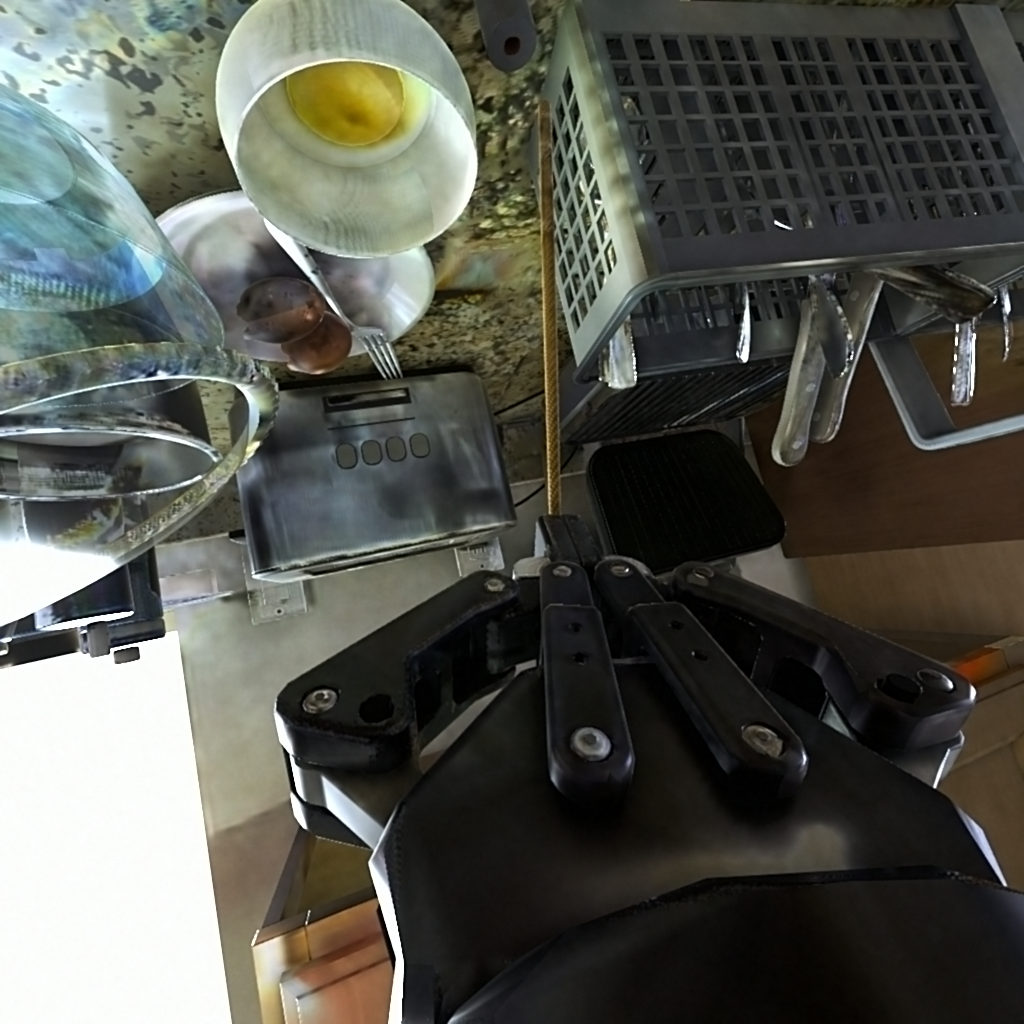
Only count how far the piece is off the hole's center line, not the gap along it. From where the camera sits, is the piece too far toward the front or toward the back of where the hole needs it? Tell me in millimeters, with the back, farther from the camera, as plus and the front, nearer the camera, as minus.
+10 mm
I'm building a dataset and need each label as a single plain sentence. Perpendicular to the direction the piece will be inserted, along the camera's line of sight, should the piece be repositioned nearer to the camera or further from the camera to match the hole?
It should be repositioned nearer to the camera.
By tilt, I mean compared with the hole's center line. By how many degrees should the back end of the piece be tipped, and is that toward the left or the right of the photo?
11°, toward the right.
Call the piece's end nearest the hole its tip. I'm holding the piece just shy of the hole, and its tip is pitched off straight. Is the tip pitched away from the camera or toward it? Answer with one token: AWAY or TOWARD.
AWAY
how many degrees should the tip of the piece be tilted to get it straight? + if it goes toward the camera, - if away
+5°
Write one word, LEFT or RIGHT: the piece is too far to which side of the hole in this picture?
RIGHT
